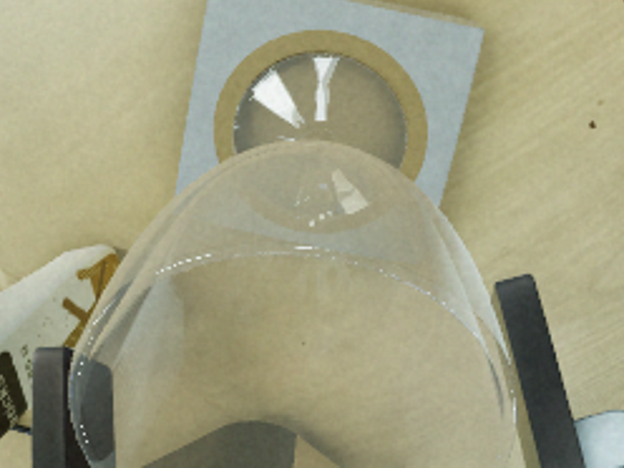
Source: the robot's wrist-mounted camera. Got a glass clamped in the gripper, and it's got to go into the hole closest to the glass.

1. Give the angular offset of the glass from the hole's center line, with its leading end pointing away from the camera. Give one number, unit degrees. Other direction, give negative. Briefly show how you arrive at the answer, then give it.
If it were straight, the glass would be seen about 18° from end-on
It's seen about 15° from end-on
Its rear end leans 18 - 15 = 3° nearer to the camera, so its leading end points further from the camera
Final answer: +3
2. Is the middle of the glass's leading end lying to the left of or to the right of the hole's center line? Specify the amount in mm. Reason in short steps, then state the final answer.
Leading end at (319, 139), hole at (319, 136)
Gap along the axis ≈ 4.8 mm
Pushed straight in, it lands at (320, 136)
Its miss has a component of 0.3 px to the right
Scale that way ≈ 2.17 px/mm
Offset = 0.3 / 2.17 = 0.1 mm
Final answer: 0.1 mm right
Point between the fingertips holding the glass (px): (273, 288)
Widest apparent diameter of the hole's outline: 174 px
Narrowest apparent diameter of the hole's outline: 163 px
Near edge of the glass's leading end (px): (334, 53)
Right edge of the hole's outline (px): (405, 150)
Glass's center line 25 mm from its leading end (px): (317, 154)
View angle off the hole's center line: 18°
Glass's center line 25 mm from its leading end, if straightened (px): (316, 157)
